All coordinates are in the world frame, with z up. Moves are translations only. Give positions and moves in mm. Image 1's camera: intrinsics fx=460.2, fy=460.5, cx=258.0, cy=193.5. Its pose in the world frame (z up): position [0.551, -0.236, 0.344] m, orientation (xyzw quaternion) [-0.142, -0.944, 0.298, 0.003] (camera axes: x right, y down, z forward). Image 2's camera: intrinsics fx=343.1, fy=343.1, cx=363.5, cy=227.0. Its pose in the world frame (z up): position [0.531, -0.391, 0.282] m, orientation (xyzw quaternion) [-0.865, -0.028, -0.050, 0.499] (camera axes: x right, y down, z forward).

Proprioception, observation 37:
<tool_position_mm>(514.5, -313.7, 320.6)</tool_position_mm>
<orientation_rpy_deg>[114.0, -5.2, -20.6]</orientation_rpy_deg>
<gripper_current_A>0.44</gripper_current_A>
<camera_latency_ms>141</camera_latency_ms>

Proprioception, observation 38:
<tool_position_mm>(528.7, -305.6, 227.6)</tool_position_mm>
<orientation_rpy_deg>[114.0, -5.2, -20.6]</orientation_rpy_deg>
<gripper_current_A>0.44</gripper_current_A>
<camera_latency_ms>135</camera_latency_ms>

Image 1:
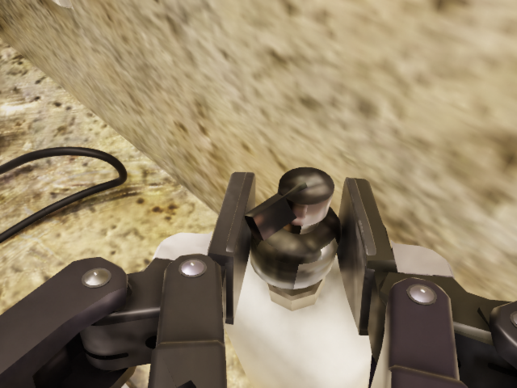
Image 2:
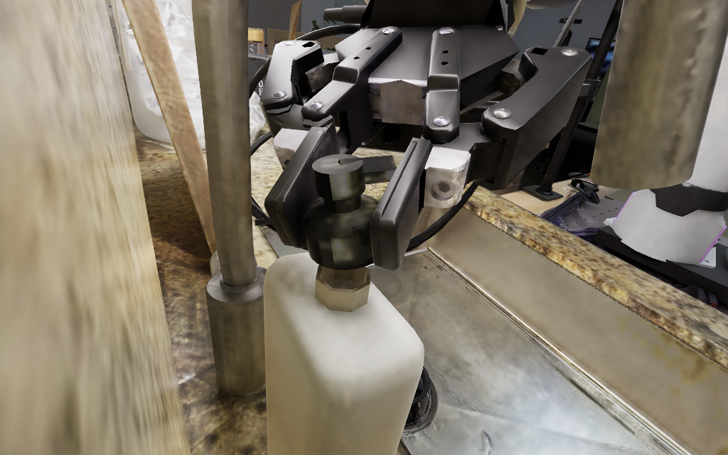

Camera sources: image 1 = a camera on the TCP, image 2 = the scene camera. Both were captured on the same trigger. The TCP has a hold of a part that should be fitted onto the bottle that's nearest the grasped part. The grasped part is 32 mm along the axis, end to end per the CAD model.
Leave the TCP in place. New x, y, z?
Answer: (528.7, -305.6, 227.6)
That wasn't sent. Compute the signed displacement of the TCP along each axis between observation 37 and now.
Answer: (14.2, 8.1, -93.0)
